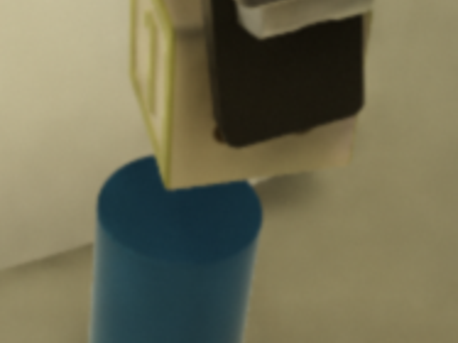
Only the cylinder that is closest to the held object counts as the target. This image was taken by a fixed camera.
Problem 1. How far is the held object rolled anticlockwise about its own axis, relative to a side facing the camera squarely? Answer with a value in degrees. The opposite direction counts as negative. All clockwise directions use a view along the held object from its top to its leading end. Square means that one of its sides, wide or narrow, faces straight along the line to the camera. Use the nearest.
20
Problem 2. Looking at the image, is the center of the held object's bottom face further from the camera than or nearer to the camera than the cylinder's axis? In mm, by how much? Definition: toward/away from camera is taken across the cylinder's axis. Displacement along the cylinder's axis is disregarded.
2 mm nearer
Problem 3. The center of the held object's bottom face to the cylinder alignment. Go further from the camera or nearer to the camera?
further
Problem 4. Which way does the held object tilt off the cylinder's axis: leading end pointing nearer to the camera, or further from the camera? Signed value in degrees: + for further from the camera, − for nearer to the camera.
1
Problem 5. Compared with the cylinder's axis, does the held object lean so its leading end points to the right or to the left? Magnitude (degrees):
1° right
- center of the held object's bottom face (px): (236, 120)
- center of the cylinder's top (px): (180, 205)
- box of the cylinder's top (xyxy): [96, 151, 263, 264]
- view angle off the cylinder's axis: 48°
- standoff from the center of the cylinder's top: 22 mm
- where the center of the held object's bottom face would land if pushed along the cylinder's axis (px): (223, 219)
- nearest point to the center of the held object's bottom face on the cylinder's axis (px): (190, 106)
